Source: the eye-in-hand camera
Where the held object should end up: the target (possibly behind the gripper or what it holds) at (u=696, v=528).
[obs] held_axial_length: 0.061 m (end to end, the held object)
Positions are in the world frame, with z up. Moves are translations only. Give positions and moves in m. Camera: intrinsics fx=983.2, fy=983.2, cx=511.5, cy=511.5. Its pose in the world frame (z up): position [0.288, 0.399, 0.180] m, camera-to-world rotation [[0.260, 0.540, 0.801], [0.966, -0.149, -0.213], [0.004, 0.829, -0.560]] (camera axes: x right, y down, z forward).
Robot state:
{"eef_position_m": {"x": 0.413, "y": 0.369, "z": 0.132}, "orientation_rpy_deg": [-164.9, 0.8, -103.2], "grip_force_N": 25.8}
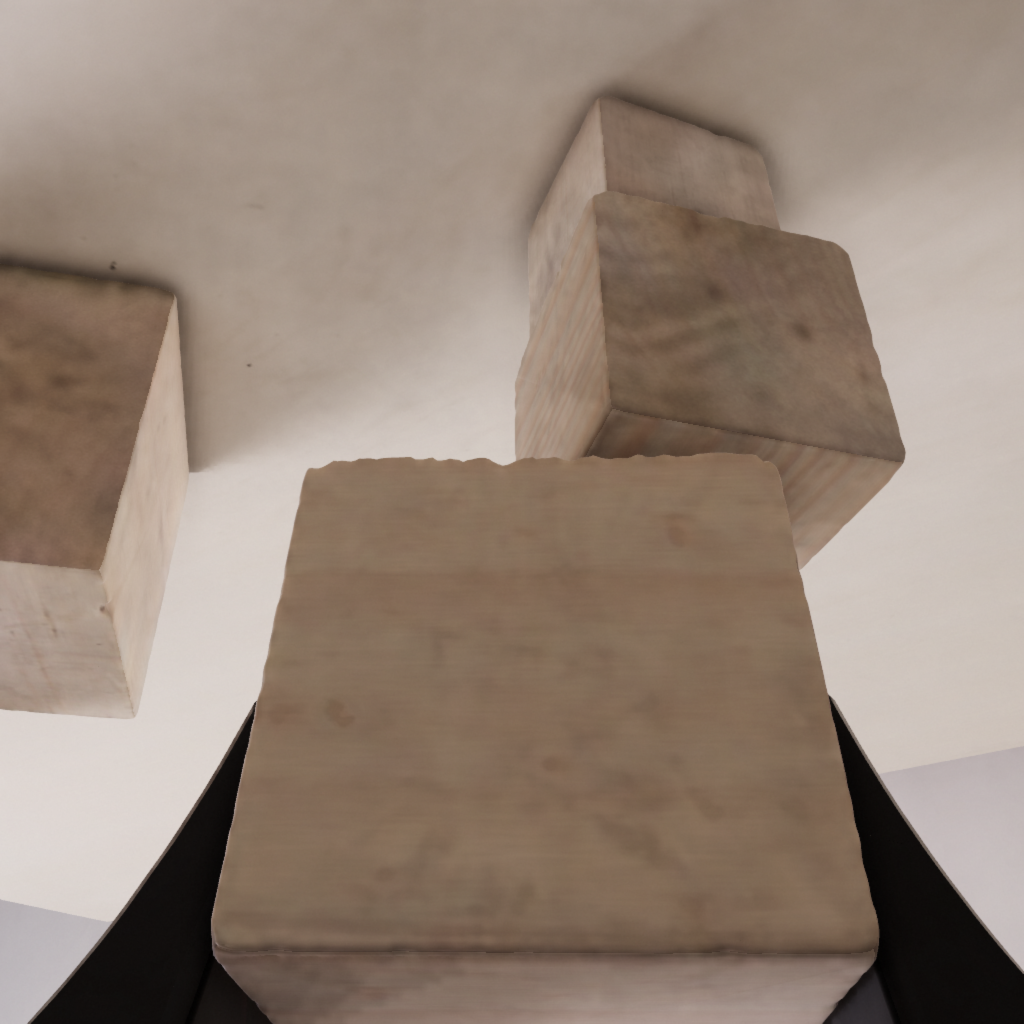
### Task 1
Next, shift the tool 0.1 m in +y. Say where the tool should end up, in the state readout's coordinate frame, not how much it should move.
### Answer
{"x": 0.413, "y": 0.469, "z": 0.132}
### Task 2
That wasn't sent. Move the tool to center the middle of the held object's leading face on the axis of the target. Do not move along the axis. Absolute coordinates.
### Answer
{"x": 0.426, "y": 0.393, "z": 0.132}
